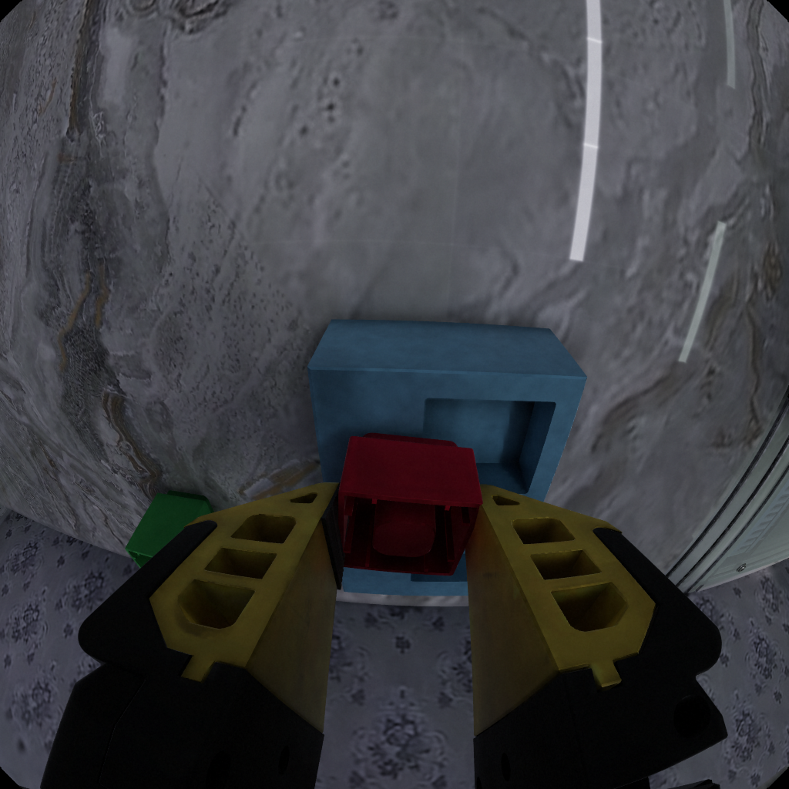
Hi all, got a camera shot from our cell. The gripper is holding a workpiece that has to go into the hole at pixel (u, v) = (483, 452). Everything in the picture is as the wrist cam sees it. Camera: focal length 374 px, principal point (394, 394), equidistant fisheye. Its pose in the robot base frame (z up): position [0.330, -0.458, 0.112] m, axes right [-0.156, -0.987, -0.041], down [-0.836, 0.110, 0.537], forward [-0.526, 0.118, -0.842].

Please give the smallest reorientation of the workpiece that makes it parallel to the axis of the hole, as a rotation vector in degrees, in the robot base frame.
[0, 0, 0]
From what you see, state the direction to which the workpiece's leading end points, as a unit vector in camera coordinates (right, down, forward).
[0.04, -0.54, 0.84]
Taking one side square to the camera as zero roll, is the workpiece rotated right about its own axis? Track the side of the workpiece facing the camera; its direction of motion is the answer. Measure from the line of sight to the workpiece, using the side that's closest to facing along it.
Yes
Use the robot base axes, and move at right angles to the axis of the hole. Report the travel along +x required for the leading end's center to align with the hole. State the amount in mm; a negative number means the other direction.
2.9
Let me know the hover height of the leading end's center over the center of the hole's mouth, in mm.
1.5
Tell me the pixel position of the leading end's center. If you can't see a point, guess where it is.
(405, 471)
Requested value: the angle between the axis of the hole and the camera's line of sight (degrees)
43
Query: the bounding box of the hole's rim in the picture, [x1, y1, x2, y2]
[417, 397, 556, 493]
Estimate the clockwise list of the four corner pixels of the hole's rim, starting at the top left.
(425, 397), (556, 402), (527, 493), (417, 493)
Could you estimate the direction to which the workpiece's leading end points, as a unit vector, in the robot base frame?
[0.00, 0.00, -1.00]
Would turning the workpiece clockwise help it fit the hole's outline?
No.
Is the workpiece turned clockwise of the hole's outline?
Yes.
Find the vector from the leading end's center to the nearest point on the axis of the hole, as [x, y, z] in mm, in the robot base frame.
[2.9, -22.8, 0.0]
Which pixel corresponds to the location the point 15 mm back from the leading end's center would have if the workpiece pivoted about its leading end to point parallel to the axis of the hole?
(404, 511)
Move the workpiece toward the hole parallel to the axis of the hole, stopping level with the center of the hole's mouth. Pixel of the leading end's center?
(405, 467)
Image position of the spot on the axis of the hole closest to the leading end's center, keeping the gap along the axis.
(484, 455)
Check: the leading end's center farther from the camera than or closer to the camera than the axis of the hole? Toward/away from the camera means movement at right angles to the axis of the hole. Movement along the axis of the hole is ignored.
Farther
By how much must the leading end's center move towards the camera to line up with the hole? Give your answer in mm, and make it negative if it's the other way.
3.1
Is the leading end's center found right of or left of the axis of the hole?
Left
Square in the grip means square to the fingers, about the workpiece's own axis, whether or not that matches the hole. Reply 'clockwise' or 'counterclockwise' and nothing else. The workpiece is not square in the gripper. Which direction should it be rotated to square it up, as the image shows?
counterclockwise
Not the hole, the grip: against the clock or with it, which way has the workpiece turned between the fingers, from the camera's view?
with
